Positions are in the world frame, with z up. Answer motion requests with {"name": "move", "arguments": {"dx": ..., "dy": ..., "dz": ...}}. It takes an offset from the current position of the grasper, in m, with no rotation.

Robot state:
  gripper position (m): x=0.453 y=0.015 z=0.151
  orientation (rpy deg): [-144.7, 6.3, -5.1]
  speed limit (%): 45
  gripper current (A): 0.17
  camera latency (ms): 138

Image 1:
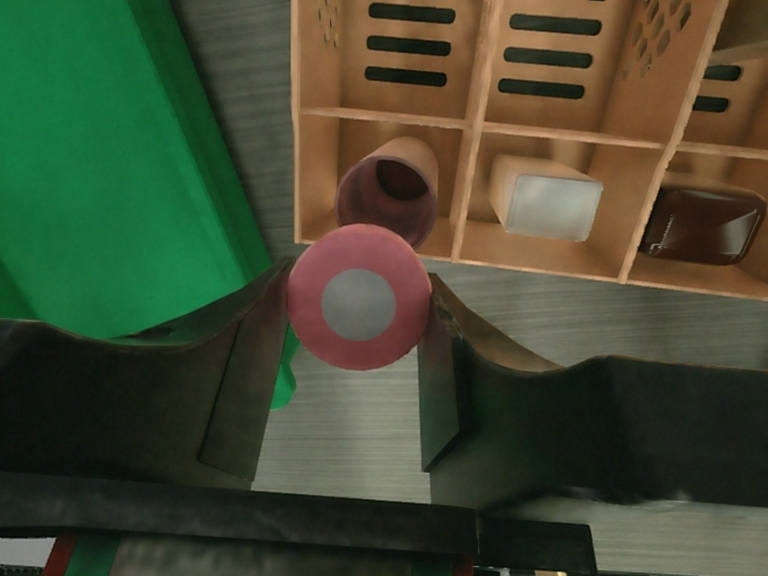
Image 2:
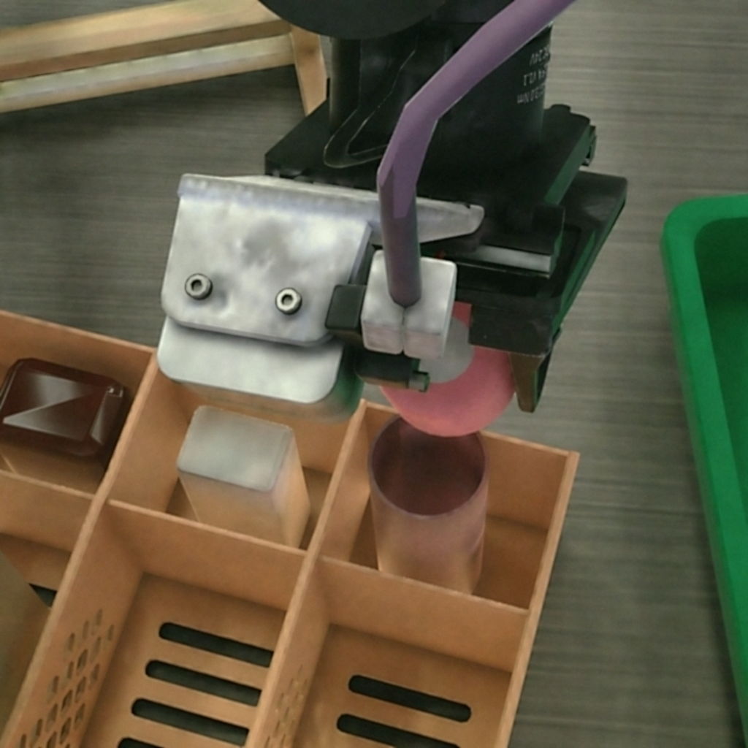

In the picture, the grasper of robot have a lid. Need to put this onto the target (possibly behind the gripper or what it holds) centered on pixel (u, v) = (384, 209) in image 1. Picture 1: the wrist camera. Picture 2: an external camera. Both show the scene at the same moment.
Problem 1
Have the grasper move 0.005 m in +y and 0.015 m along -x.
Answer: {"name": "move", "arguments": {"dx": -0.015, "dy": 0.005, "dz": 0.000}}
